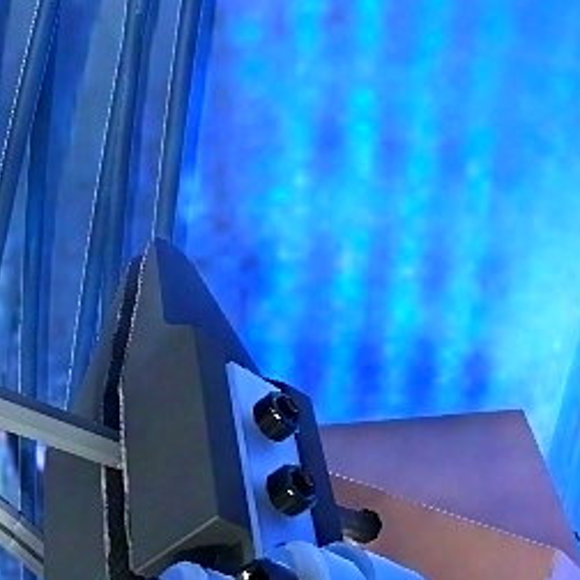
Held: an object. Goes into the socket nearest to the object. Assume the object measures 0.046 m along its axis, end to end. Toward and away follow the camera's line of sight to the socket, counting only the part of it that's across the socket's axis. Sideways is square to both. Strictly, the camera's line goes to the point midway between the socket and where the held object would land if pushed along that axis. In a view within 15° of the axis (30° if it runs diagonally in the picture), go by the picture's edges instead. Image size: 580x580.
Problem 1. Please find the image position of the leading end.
(352, 524)
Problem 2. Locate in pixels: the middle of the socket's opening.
(364, 526)
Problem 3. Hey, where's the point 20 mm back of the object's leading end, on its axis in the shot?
(262, 495)
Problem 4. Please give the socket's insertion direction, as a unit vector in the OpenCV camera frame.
[0.48, 0.34, 0.81]
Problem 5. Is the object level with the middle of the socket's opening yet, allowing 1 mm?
yes
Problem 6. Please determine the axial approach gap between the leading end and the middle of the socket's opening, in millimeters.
0.3
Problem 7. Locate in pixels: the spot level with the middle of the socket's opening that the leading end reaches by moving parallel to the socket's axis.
(352, 524)
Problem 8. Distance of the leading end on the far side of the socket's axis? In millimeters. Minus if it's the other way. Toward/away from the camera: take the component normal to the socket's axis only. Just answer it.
1.9
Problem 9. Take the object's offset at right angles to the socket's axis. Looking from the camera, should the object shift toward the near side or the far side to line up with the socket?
Near side
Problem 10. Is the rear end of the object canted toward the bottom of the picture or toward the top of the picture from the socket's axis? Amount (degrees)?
6.4° down
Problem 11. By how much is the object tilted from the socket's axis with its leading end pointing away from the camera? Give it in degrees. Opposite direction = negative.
-11.0
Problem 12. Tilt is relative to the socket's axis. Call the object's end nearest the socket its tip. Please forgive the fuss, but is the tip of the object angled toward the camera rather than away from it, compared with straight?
Yes
